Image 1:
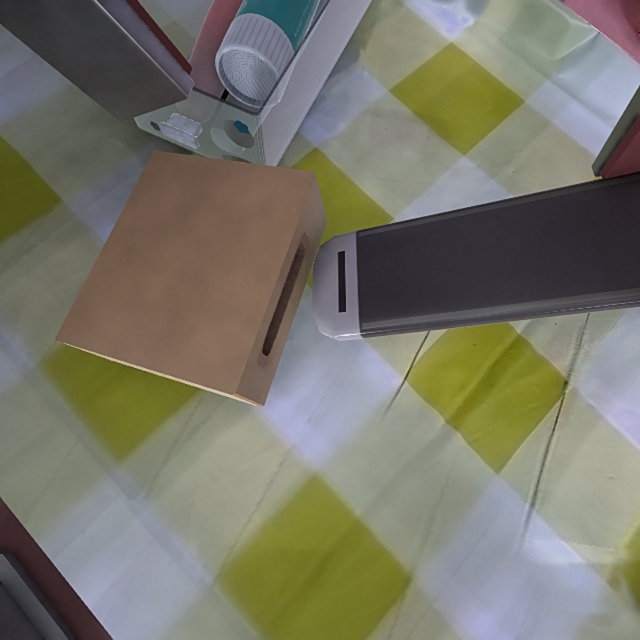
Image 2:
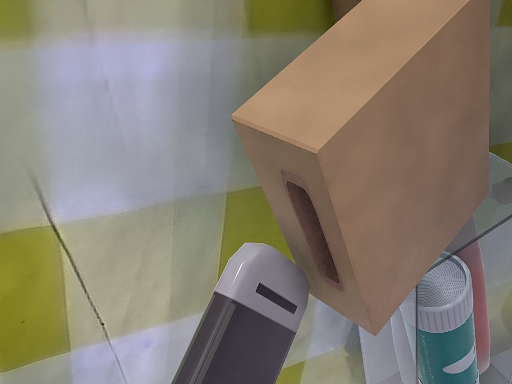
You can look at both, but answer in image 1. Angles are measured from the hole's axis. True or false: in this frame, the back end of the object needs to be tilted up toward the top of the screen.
False
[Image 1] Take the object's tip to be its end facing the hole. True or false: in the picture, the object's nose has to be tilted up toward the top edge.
True
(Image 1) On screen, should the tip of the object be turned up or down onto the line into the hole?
up
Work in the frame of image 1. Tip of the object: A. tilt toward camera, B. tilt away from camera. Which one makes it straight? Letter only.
A
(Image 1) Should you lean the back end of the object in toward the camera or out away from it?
away
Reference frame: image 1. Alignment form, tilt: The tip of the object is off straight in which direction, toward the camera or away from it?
The tip is off straight by 5° away from the camera.
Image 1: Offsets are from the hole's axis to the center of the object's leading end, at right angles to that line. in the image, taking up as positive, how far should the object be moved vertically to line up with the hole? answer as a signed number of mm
-4.2 mm
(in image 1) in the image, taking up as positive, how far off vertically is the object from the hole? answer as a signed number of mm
+4.2 mm
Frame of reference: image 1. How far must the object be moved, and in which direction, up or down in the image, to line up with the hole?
4.2 mm down
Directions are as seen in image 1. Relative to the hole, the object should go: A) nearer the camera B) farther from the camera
A
